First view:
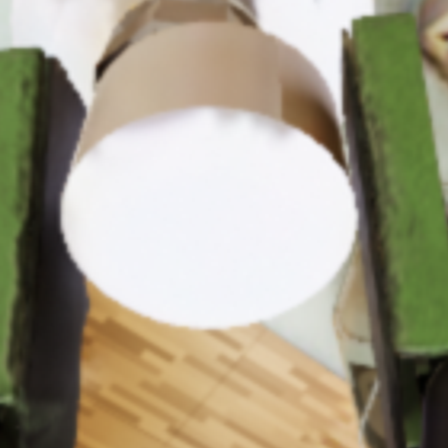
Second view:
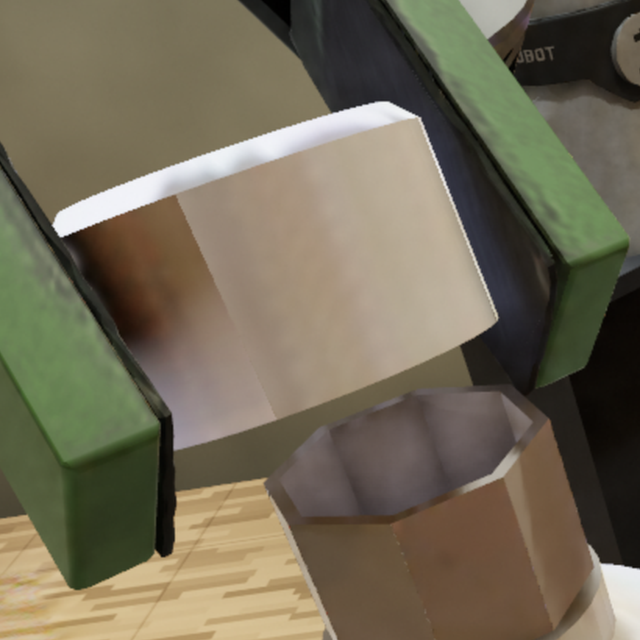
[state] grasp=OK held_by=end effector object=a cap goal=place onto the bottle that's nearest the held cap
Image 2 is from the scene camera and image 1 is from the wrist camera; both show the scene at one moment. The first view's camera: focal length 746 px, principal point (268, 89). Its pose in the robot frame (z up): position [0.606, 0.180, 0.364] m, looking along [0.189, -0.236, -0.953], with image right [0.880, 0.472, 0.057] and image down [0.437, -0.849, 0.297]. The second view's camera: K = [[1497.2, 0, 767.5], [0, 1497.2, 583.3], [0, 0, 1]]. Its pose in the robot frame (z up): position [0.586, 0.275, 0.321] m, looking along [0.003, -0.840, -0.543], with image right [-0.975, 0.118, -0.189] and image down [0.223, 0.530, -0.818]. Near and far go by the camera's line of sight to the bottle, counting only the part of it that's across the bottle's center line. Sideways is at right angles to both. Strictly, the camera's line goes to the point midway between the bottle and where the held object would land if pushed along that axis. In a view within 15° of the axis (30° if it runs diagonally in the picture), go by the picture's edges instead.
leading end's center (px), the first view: (214, 131)
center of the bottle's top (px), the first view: (183, 110)
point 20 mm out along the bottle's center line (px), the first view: (174, 164)
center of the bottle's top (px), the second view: (405, 451)
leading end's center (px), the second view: (325, 382)
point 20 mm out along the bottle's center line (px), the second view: (331, 252)
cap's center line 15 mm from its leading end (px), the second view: (254, 219)
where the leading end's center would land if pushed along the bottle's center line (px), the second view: (360, 472)
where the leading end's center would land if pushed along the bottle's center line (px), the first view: (215, 108)

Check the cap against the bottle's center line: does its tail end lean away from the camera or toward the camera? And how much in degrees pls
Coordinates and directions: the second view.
away, 16°

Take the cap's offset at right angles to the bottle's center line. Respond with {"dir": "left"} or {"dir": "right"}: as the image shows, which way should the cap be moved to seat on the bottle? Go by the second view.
{"dir": "right"}

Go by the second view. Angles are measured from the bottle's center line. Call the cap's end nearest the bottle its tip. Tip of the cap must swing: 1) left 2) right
1

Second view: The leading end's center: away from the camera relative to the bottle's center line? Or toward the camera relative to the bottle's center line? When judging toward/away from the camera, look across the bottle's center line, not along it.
toward

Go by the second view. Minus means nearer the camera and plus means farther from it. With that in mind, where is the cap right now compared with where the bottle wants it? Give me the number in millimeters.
-1.3 mm
